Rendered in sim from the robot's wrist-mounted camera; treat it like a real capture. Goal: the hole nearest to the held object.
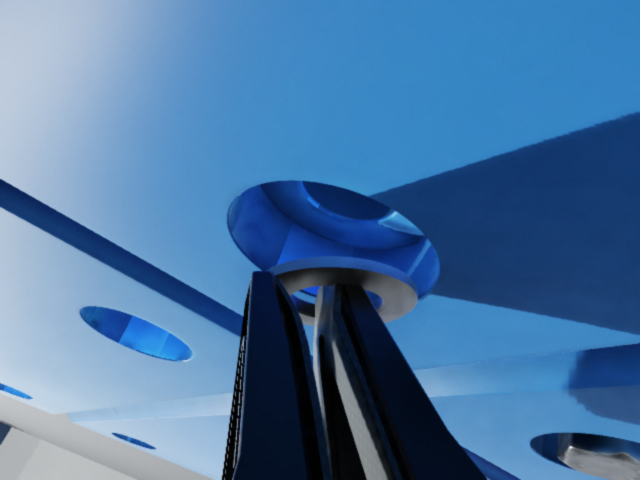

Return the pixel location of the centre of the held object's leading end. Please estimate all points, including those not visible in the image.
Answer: [336, 289]
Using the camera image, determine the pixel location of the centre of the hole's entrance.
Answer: [329, 253]
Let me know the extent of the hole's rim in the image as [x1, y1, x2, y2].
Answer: [227, 181, 437, 306]
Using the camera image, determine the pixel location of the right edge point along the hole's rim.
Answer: [433, 286]
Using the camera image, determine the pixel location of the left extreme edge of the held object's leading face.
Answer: [256, 283]
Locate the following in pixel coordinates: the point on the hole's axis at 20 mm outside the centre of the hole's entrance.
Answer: [296, 352]
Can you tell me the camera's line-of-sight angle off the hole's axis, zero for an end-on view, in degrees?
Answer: 60°
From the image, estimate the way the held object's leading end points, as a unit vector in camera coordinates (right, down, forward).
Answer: [0.04, -0.89, 0.46]
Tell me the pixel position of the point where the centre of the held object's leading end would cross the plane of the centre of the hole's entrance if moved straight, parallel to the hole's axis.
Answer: [342, 268]
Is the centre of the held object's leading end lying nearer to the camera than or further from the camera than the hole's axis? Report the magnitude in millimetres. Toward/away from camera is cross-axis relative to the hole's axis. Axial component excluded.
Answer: further, 4.2 mm
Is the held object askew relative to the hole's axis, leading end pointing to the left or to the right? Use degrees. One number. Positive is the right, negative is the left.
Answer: -14
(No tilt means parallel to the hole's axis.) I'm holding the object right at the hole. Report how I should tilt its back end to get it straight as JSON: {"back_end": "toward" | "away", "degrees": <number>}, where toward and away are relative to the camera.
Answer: {"back_end": "toward", "degrees": 4}
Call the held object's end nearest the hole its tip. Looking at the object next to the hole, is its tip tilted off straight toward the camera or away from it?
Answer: Its tip is tilted off toward the camera.
